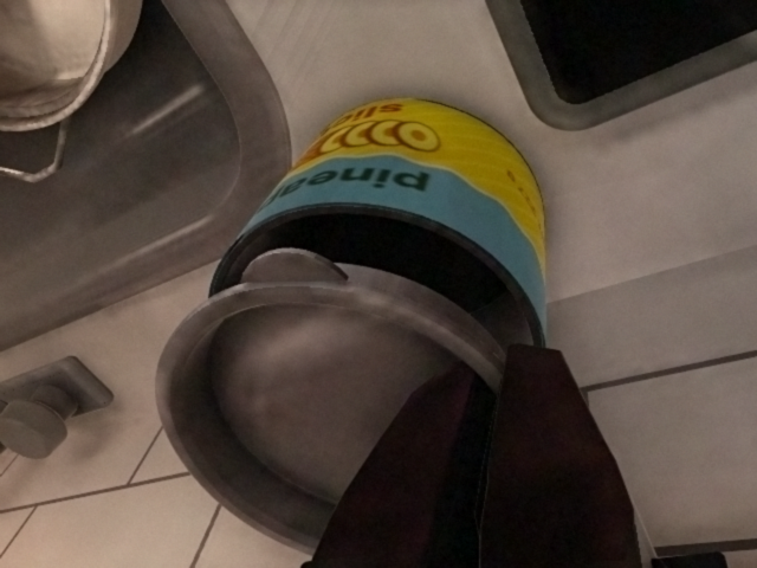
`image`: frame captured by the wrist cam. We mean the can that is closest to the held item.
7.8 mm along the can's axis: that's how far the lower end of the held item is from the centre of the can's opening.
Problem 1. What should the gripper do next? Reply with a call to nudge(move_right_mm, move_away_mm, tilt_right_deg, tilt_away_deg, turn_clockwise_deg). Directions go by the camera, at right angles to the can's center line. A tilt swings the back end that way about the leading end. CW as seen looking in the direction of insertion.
nudge(-0.5, -4.5, 1, 3, 0)
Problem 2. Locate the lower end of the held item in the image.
(355, 402)
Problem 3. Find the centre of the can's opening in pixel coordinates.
(368, 355)
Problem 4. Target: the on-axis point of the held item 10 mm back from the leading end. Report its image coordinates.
(340, 444)
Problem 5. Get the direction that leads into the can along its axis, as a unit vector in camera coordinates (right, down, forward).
[0.21, -0.58, 0.78]
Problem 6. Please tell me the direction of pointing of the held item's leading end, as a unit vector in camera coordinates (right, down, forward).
[0.22, -0.54, 0.81]
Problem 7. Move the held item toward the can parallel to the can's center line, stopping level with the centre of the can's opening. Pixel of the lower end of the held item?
(365, 371)
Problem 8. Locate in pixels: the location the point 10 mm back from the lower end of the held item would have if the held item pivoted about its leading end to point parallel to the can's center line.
(341, 446)
